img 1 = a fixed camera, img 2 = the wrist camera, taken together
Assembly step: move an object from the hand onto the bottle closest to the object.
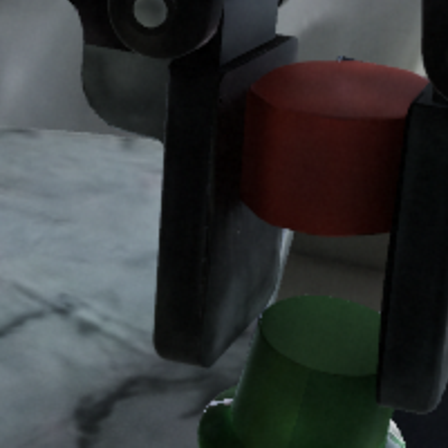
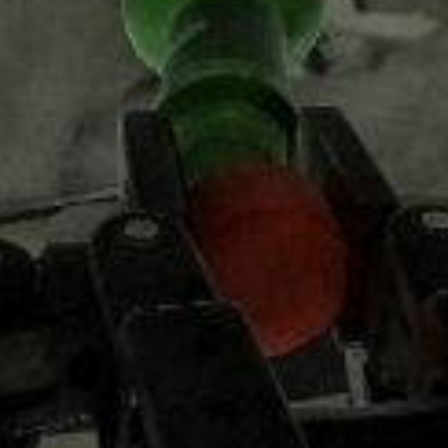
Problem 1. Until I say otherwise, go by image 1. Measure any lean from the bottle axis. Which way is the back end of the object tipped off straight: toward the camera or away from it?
The back end is tipped toward the camera.

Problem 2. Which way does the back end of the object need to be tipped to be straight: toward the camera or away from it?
The back end needs to be tipped away from the camera.

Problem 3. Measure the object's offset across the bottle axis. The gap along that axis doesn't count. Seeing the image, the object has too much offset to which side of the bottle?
The left

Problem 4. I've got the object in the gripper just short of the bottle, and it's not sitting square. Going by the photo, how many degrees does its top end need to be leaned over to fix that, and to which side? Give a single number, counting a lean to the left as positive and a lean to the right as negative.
-11°

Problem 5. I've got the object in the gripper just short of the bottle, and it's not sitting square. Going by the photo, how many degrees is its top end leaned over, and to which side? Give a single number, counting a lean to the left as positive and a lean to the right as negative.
11°

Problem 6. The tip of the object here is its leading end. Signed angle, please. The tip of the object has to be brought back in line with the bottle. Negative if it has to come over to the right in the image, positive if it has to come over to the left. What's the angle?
11°

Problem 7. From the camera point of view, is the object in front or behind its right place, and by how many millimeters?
In front, 5.7 mm

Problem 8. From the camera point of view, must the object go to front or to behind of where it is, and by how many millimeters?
To behind, 5.7 mm
